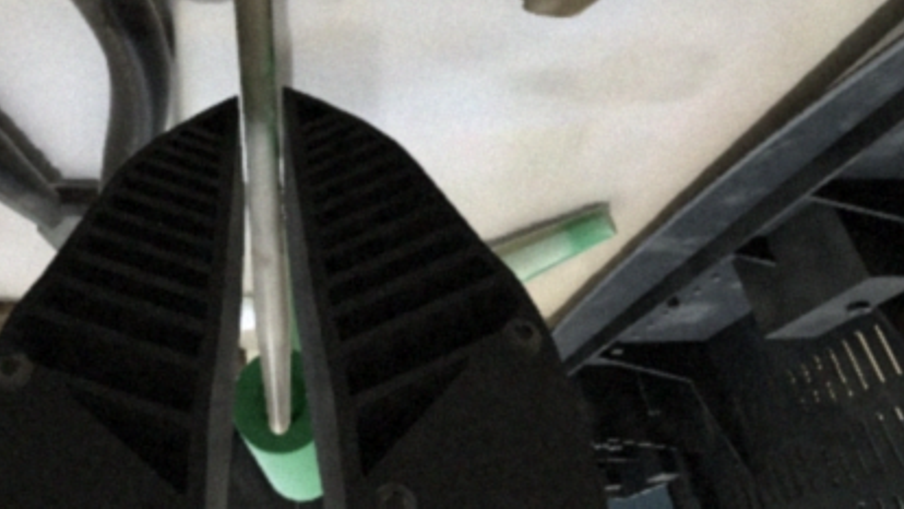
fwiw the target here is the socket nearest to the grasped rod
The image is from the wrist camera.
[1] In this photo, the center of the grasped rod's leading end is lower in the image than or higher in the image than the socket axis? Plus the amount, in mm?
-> 7.1 mm lower
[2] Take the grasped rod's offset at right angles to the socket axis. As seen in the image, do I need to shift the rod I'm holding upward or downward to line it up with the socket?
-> upward
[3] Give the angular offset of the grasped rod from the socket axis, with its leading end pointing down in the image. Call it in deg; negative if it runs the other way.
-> 14.6
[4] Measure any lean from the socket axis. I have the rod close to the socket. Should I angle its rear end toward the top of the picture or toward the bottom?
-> Bottom
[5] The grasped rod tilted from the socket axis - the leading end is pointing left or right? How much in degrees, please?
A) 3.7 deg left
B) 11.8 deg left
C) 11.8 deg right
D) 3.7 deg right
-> A
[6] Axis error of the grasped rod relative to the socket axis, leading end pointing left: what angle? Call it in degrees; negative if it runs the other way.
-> 3.7
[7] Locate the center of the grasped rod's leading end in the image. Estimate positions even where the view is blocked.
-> [279, 424]
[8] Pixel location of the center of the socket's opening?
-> [280, 399]
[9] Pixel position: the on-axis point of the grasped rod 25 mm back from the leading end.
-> [275, 356]
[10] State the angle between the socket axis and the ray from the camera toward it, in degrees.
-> 14.9
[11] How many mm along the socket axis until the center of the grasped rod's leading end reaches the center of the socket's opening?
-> Hard to tell from nearly end-on: roughly 0 to 12 mm. A look from the side would help.
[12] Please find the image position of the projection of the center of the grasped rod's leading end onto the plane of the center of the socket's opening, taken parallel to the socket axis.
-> [283, 434]
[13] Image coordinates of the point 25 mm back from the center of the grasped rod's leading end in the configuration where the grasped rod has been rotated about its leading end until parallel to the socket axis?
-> [265, 391]
